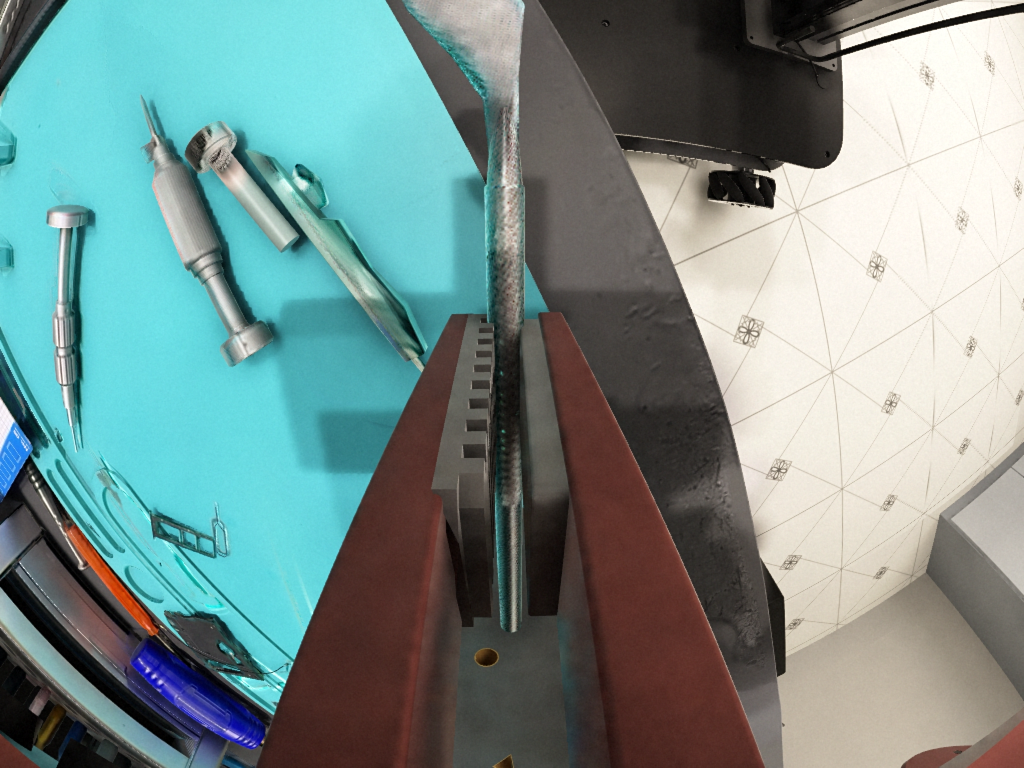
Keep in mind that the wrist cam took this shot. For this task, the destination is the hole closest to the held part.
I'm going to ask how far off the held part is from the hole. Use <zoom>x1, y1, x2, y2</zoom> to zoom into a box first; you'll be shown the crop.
<zoom>440, 540, 600, 700</zoom>
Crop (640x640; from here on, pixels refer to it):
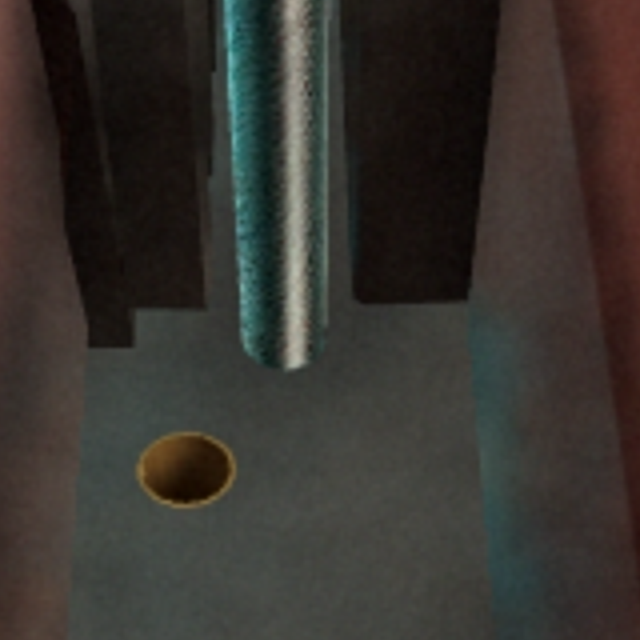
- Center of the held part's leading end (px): x=284, y=341
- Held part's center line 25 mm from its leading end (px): x=280, y=104
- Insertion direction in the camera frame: [0.02, 0.92, 0.38]
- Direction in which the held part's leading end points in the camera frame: [0.01, 0.88, 0.47]
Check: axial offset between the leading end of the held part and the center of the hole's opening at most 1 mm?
No
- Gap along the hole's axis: 15.3 mm
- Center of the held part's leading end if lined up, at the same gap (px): x=172, y=343
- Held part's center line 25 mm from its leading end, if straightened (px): x=273, y=72
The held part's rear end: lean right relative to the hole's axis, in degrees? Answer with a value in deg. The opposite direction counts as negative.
0
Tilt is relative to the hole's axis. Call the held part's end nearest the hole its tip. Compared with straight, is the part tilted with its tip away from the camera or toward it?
It's tilted with its tip away from the camera.
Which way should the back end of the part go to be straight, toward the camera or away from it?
Away from the camera, by 6°.
